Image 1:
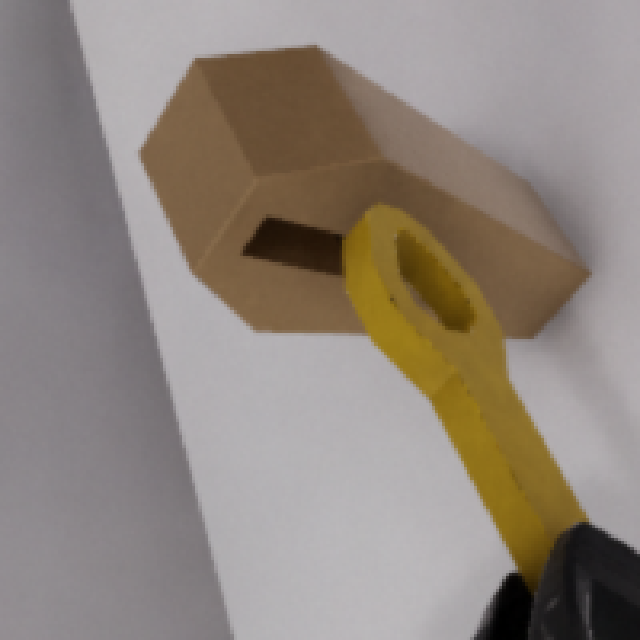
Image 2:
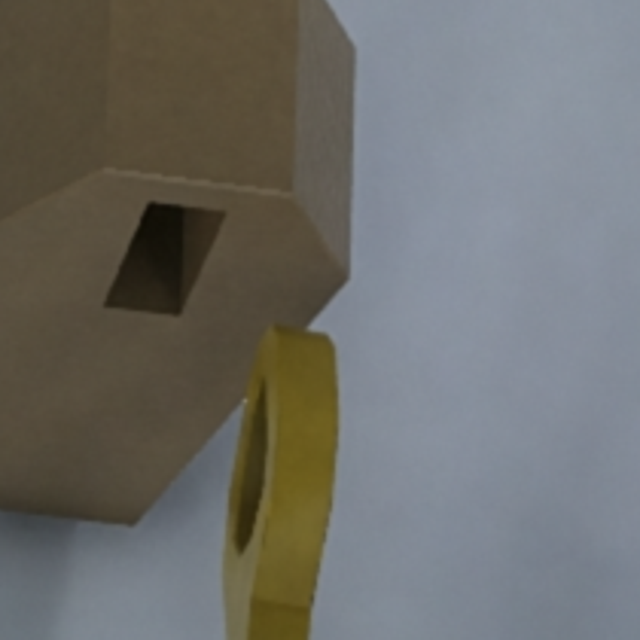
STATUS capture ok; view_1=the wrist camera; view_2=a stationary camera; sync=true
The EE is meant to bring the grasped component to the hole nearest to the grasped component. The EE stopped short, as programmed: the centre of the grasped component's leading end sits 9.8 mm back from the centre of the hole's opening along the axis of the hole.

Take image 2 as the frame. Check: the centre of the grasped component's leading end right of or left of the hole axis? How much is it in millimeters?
right, 17 mm
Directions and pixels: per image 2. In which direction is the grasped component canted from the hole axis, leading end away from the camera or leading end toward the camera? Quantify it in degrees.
toward, 1°
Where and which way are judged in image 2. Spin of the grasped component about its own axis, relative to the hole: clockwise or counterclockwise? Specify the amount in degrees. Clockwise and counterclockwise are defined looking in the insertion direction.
clockwise, 1°
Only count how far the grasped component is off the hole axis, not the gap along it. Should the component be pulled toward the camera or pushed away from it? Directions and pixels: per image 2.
pulled
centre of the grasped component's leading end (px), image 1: (377, 219)
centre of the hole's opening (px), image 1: (316, 250)
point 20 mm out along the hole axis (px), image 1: (354, 321)
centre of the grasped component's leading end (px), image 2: (294, 337)
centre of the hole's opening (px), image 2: (164, 259)
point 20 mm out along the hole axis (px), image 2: (158, 395)
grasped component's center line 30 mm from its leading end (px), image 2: (275, 546)
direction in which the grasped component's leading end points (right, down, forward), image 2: [0.08, -0.88, 0.47]
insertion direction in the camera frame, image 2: [0.03, -0.87, 0.49]
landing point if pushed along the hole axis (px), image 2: (296, 271)
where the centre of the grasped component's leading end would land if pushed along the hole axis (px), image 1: (357, 185)
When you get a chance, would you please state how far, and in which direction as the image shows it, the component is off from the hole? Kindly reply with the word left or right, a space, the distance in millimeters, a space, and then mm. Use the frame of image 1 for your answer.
right 13 mm
